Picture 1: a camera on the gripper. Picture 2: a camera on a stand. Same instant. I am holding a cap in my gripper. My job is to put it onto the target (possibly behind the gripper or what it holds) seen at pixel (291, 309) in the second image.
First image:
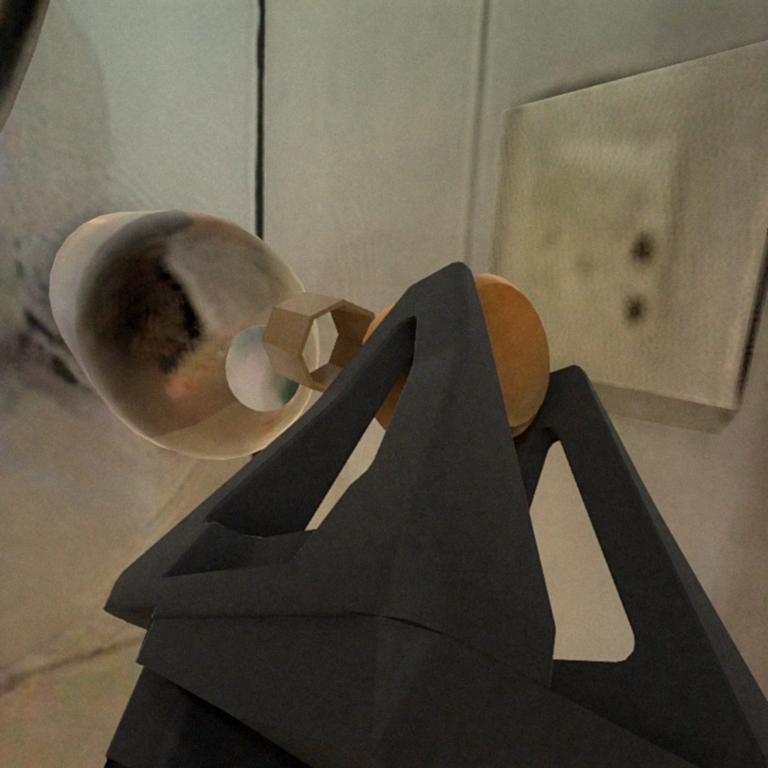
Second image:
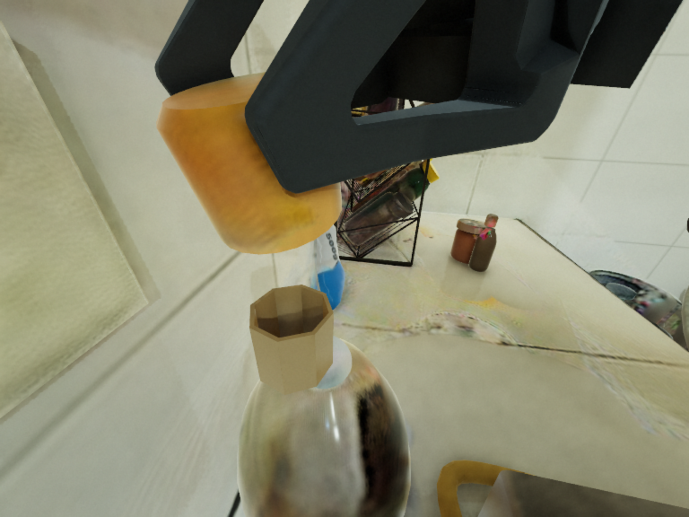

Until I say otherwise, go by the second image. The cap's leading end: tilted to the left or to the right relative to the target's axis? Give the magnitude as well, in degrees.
right, 11°
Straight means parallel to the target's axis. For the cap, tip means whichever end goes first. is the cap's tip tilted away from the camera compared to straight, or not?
yes
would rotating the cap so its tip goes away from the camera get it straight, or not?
no
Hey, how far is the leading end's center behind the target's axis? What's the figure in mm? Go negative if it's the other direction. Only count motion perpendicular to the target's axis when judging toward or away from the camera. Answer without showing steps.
0
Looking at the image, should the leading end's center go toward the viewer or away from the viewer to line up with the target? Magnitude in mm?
0 mm
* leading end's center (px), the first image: (415, 372)
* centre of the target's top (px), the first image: (342, 349)
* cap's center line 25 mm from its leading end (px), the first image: (497, 361)
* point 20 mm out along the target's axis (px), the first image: (381, 362)
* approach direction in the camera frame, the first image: [-0.55, -0.21, 0.81]
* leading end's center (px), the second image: (281, 210)
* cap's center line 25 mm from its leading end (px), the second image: (246, 106)
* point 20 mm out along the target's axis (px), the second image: (286, 257)
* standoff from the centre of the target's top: 34 mm
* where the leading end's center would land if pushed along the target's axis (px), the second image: (290, 309)
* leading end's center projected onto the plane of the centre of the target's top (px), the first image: (343, 349)
